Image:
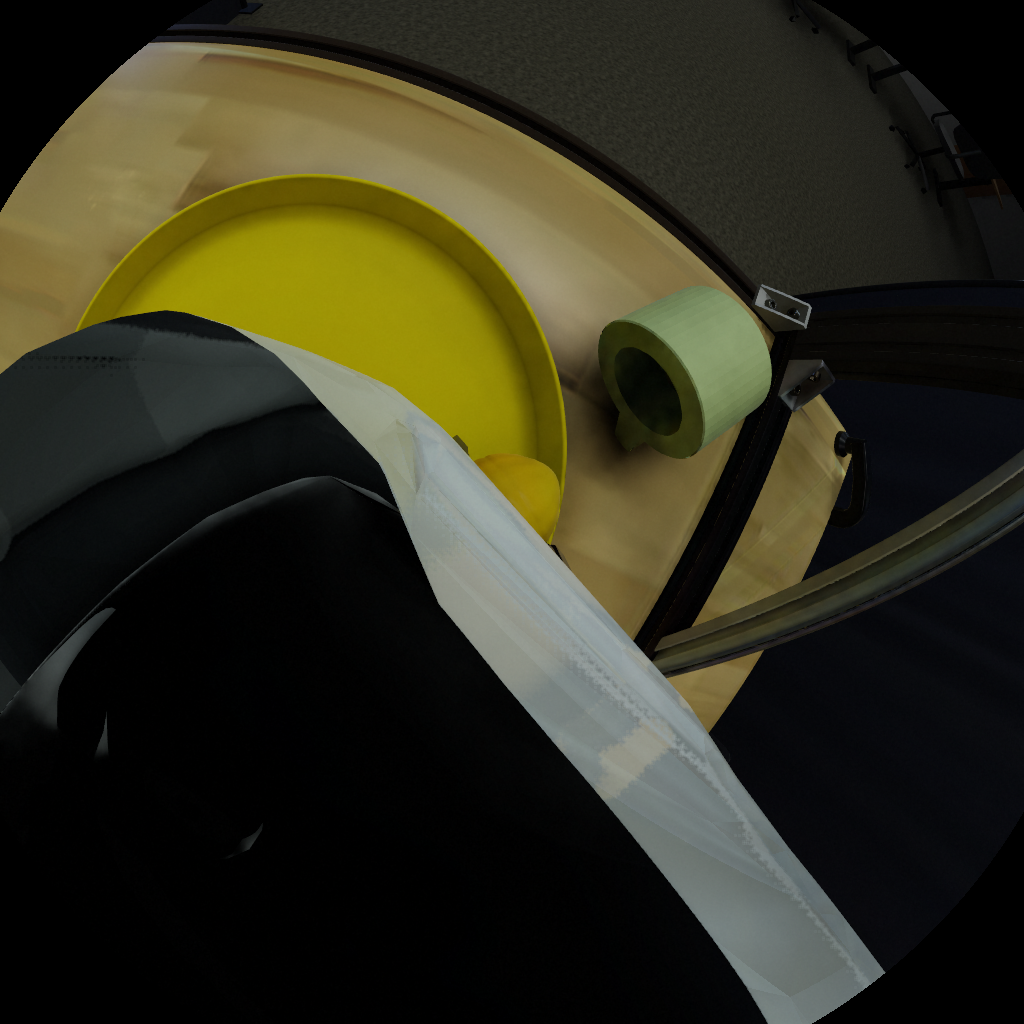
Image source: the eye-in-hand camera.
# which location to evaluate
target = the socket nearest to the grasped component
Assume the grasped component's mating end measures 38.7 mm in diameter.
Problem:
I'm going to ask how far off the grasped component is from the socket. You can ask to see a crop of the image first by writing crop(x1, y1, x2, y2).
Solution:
crop(490, 260, 770, 540)
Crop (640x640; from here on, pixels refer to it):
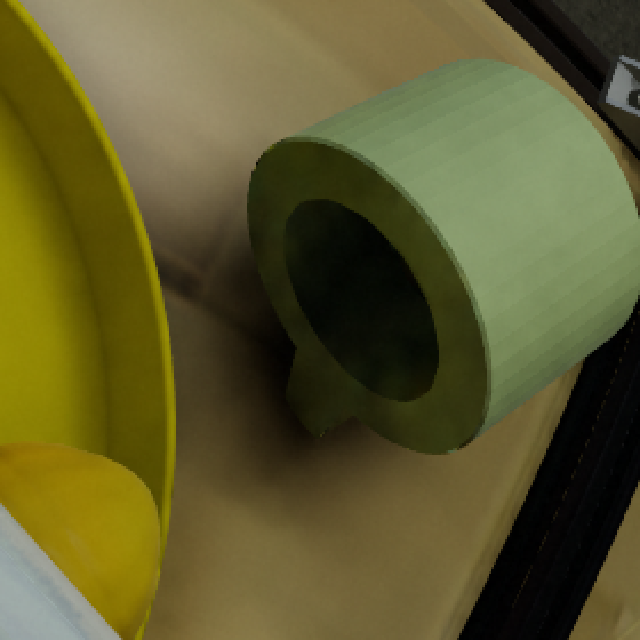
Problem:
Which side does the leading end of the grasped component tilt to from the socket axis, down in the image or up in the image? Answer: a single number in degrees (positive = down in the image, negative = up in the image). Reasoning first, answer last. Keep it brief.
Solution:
Leading end at (144, 490)
10 mm back along its center line: (91, 525)
If it were straight, that would be at (90, 524)
The difference has a component of 1.3 px down in the image
At about 6.64 px/mm, that's 1.3 / 6.64 = 0.2 mm
Its back end leans asin(0.2 / 10) = 1° that way, so its leading end points up in the image
Answer: -1
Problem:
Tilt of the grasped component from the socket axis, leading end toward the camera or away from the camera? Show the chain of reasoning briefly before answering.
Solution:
Leading end at (144, 490)
10 mm back along its center line: (91, 525)
If it were straight, that would be at (90, 524)
The difference has a component of 0.5 px toward the camera
At about 1.16 px/mm, that's 0.5 / 1.16 = 0.4 mm
Its back end leans asin(0.4 / 10) = 2° that way, so its leading end points away from the camera
Answer: Away
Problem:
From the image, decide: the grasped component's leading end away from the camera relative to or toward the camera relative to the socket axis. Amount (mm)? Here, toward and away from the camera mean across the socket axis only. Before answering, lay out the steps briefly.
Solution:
Leading end at (144, 490), socket at (356, 302)
Gap along the axis ≈ 51.4 mm
Pushed straight in, it lands at (389, 334)
Its miss has a component of 10.9 px toward the camera
Scale that way ≈ 2.95 px/mm
Offset = 10.9 / 2.95 = 3.7 mm
Answer: 3.7 mm toward
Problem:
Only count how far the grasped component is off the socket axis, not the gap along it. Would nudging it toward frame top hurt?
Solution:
No
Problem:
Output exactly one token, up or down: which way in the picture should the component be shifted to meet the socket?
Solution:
up
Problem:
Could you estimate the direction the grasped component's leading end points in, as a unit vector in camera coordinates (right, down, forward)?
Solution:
[0.82, -0.55, 0.15]
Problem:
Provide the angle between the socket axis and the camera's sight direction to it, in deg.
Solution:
59
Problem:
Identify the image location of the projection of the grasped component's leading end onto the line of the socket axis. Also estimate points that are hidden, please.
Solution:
(113, 451)
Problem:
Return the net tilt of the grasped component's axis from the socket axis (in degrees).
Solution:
3
